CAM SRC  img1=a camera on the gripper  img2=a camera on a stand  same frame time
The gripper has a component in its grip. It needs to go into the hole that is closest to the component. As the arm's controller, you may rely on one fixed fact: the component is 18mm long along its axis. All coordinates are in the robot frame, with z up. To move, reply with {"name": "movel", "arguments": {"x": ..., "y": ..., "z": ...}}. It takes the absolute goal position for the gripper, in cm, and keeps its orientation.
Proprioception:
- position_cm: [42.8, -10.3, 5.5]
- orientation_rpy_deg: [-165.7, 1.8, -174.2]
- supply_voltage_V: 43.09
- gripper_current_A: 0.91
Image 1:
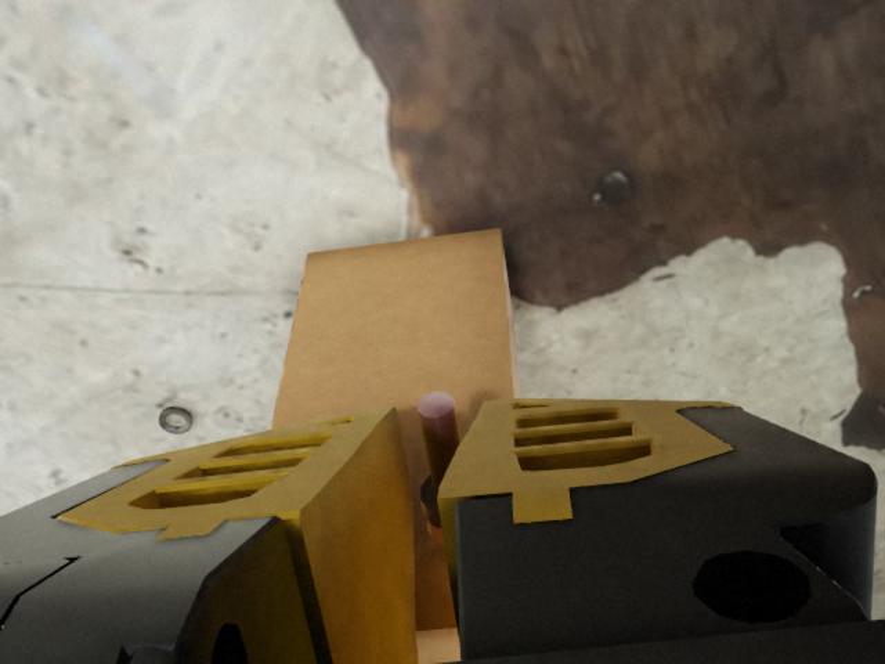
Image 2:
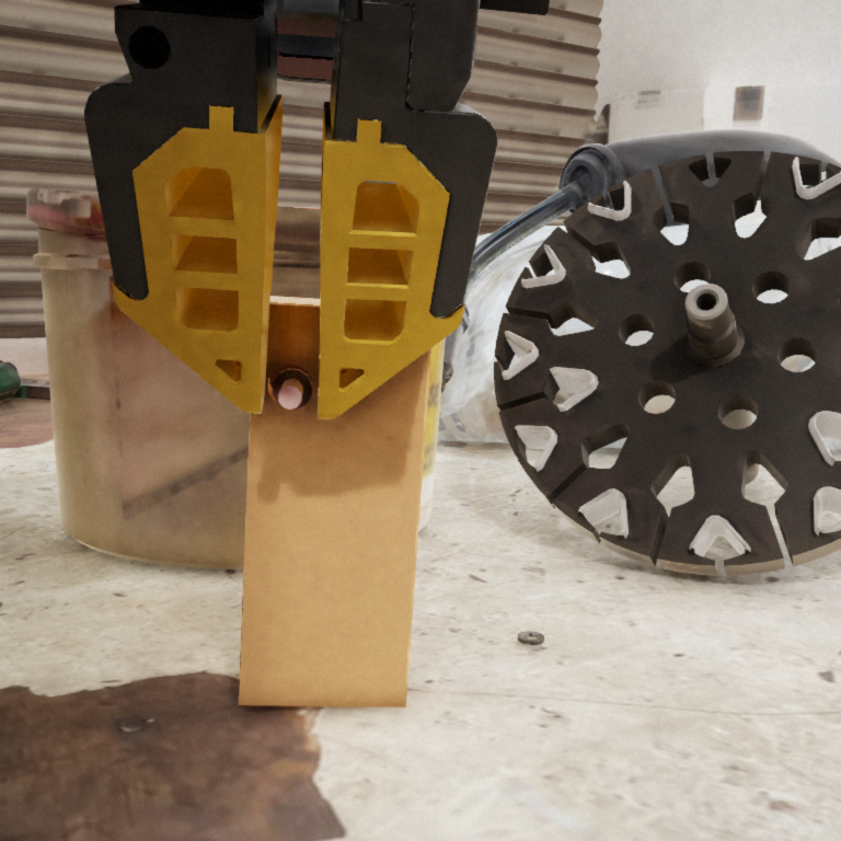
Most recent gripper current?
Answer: 0.91 A
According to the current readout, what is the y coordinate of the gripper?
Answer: -10.3 cm
